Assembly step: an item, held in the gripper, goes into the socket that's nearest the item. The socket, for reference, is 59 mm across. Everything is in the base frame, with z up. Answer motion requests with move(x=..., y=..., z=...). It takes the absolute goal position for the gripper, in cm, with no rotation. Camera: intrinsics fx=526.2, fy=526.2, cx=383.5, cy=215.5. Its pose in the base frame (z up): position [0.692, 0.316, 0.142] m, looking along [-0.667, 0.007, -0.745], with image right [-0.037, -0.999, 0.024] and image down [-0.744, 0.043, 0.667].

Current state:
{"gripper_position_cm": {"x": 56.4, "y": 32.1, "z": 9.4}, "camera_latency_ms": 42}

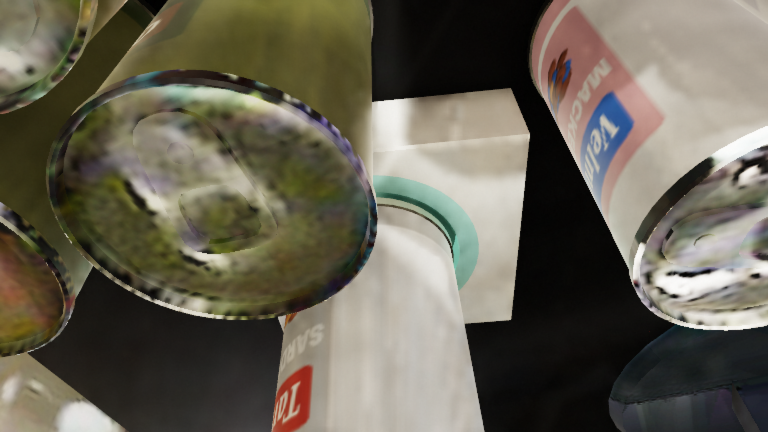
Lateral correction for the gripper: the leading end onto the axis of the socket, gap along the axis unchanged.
move(x=55.9, y=32.1, z=9.4)
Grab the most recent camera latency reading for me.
42 ms
